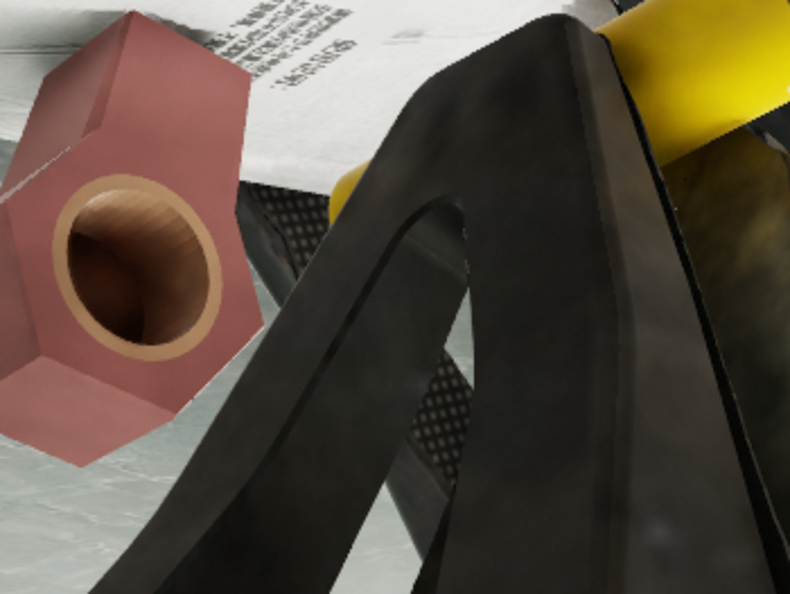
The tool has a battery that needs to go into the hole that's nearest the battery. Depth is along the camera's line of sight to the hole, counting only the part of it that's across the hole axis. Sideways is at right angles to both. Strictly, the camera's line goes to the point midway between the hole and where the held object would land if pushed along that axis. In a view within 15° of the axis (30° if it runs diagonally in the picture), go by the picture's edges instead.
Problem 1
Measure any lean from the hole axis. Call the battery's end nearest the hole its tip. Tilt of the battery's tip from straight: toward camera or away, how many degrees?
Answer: Toward, 7°
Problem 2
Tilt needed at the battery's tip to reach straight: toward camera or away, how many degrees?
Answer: Away, 7°
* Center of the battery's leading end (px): (367, 240)
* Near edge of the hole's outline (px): (79, 300)
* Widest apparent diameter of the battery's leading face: 137 px
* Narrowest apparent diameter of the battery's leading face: 88 px
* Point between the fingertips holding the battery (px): (589, 130)
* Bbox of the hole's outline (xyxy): [67, 189, 209, 345]
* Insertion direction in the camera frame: [-0.63, 0.40, 0.66]
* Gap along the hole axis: 25.4 mm
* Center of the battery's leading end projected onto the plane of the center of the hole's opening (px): (181, 345)
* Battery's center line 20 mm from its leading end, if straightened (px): (543, 140)
